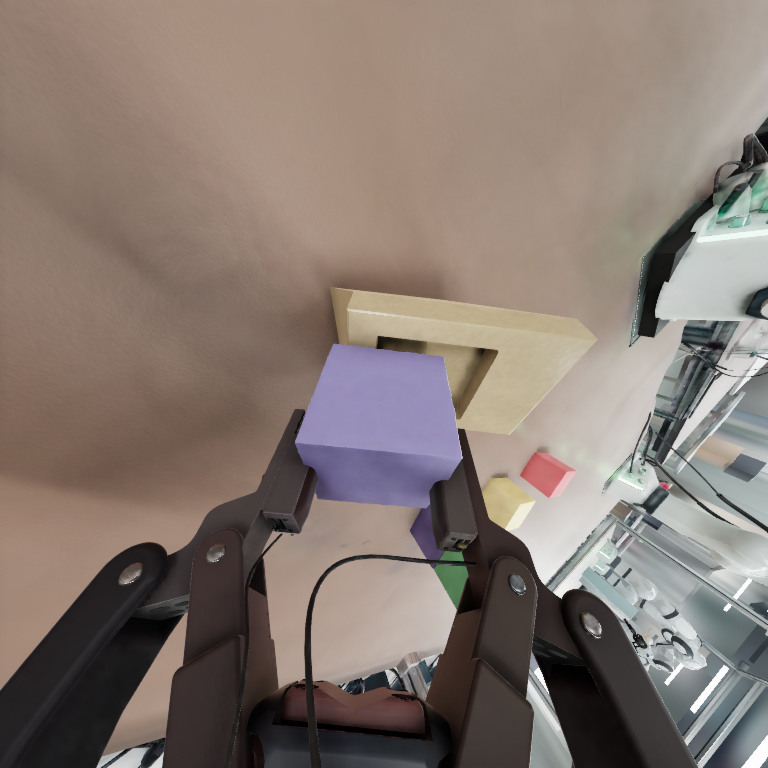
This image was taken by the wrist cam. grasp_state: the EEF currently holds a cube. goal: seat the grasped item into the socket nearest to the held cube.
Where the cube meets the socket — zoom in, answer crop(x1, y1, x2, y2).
crop(180, 180, 600, 600)
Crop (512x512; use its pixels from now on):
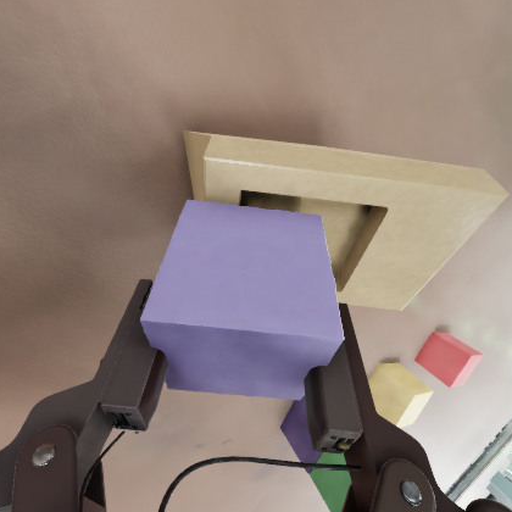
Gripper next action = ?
Shift the cube 25.2 mm right. Then push it straight in.
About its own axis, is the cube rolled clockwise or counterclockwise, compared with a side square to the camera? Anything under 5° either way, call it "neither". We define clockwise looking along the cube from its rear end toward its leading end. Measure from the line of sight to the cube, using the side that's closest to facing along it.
neither
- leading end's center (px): (249, 251)
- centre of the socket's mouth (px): (299, 249)
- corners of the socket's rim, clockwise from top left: (239, 189), (390, 207), (341, 292), (232, 279)
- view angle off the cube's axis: 46°
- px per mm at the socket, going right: 2.0
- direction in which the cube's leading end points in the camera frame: [0.07, -0.71, 0.70]
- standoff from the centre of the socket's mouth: 1.6 mm
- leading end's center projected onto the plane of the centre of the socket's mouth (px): (249, 248)
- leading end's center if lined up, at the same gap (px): (299, 251)
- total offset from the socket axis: 25.2 mm
